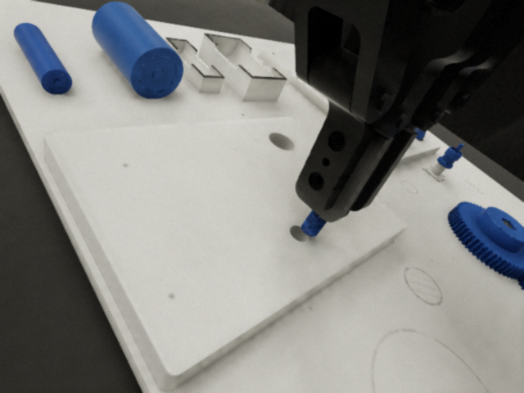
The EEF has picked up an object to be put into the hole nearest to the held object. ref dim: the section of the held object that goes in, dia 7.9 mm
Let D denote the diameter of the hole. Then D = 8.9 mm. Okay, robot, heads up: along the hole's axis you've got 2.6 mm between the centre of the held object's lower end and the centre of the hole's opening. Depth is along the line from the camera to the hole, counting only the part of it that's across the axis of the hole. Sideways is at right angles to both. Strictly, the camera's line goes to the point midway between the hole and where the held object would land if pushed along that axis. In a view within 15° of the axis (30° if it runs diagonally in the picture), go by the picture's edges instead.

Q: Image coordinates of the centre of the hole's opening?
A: x=299, y=233

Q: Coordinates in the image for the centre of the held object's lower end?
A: x=309, y=230

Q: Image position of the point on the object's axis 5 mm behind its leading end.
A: x=314, y=222

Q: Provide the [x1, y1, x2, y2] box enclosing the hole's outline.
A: [290, 225, 308, 241]

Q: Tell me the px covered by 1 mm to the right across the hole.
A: 2.3

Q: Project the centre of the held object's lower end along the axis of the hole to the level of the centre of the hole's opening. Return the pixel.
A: x=306, y=233

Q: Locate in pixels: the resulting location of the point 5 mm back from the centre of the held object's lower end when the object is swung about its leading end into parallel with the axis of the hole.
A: x=314, y=222

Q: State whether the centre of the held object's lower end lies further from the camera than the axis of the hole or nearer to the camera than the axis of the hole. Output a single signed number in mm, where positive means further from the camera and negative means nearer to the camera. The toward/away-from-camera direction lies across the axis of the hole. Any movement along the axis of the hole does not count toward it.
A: 2.6

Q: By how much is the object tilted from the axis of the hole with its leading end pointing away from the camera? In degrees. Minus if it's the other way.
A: 0

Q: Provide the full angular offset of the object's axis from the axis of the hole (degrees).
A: 1
